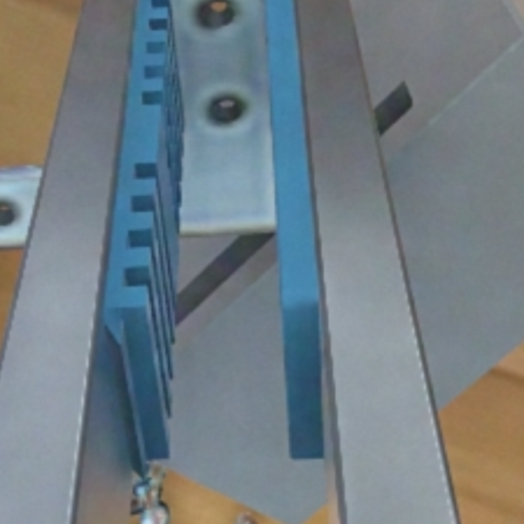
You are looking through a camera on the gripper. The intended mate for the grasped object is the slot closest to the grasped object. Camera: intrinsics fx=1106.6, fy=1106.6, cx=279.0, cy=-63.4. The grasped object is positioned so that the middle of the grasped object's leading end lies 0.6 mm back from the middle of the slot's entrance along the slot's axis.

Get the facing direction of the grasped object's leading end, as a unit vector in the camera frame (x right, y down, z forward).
[0.73, 0.55, 0.40]
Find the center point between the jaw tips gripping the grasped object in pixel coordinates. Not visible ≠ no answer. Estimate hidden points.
[221, 46]
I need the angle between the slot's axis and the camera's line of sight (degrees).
58.8 degrees
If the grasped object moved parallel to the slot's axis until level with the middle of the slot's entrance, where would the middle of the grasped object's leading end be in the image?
[290, 229]
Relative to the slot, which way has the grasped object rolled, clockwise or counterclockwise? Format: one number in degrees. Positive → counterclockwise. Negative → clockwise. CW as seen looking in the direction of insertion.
-7.2
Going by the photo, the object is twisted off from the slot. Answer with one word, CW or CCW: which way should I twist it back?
CCW
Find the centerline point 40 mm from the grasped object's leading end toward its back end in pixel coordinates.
[39, 76]
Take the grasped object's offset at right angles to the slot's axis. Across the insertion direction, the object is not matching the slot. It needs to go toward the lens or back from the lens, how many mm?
Back from the lens, 5 mm.
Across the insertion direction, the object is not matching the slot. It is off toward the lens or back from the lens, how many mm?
Toward the lens, 5 mm.
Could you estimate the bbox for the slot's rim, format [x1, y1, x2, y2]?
[147, 80, 414, 352]
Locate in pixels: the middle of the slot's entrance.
[272, 220]
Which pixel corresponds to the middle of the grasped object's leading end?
[287, 226]
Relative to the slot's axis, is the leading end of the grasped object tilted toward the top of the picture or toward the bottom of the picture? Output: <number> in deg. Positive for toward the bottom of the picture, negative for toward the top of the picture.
-0.5
